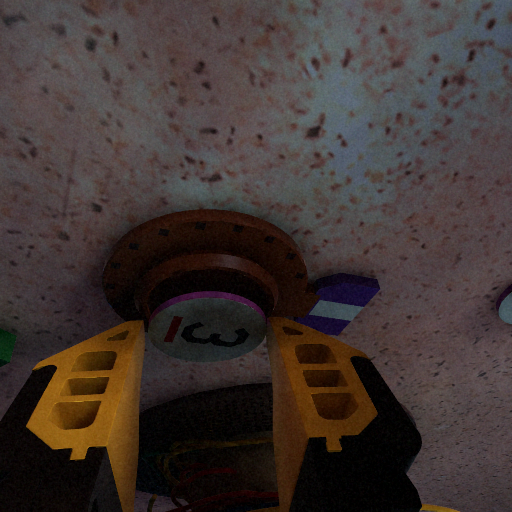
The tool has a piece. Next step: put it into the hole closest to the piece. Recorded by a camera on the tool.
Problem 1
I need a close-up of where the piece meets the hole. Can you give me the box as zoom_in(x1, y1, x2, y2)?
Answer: zoom_in(120, 210, 320, 410)
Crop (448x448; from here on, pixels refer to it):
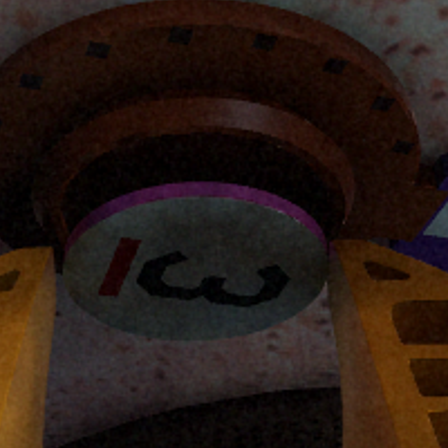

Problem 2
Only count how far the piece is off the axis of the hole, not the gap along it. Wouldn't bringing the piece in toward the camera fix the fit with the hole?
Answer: Yes

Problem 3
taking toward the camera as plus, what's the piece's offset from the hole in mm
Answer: -3 mm

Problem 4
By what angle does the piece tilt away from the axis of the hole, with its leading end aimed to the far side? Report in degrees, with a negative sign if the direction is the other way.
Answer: 0
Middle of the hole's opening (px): (196, 221)
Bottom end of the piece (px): (197, 258)
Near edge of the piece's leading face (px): (195, 179)
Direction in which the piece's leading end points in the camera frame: [-0.07, -0.76, 0.65]
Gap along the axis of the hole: 5 mm
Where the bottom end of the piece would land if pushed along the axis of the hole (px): (196, 231)
